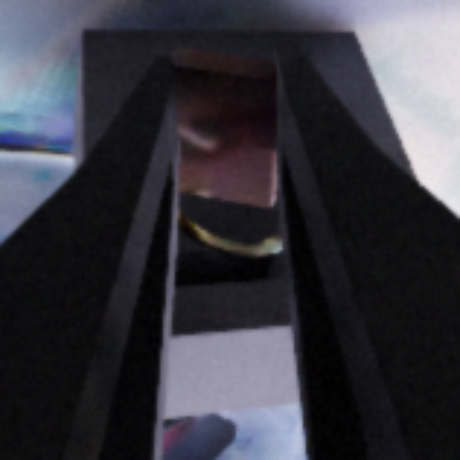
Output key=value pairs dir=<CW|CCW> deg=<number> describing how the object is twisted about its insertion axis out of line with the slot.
dir=CW deg=23
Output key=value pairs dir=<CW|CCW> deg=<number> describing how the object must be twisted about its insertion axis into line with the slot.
dir=CCW deg=23
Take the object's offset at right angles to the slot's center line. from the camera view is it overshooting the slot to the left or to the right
to the right
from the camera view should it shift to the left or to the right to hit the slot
to the left
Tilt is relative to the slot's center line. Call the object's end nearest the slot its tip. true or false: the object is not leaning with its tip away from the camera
false
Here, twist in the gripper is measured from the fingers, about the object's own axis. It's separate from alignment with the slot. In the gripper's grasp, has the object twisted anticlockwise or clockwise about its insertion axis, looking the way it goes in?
Clockwise
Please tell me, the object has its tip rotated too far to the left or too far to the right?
Too far to the right.
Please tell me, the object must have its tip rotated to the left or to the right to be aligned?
To the left.
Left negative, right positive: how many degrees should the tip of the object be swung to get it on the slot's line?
-11°
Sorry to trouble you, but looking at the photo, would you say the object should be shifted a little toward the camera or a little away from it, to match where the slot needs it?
toward
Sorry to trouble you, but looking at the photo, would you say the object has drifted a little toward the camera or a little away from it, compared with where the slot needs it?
away
